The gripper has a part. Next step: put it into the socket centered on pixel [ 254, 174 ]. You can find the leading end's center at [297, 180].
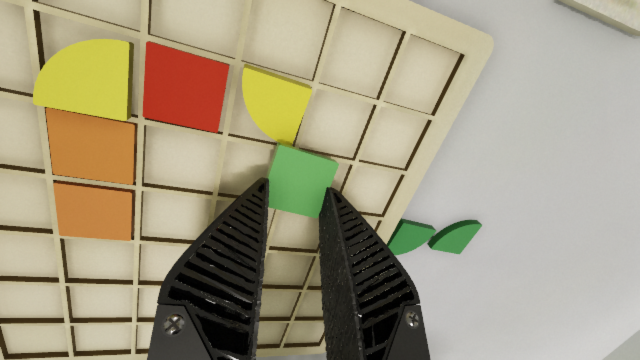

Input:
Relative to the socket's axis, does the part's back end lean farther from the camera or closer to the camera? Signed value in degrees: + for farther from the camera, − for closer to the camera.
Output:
-9
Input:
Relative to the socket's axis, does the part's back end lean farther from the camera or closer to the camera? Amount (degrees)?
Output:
closer, 9°
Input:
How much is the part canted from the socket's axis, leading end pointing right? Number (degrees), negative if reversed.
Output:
-3
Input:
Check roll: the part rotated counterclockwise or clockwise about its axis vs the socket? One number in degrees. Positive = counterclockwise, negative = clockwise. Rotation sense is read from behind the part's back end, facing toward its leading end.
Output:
-6
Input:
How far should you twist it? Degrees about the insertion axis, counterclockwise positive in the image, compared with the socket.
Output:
+6
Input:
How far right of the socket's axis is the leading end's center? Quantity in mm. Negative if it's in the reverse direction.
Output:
18
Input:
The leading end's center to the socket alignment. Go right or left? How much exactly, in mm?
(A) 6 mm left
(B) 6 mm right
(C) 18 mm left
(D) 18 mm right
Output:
C
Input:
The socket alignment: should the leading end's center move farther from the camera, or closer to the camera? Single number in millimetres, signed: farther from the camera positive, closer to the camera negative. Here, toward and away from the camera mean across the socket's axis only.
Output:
0
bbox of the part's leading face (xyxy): [258, 141, 335, 213]
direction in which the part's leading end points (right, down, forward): [-0.26, -0.34, 0.90]
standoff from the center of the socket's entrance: 11 mm
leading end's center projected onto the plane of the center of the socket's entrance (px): [293, 168]
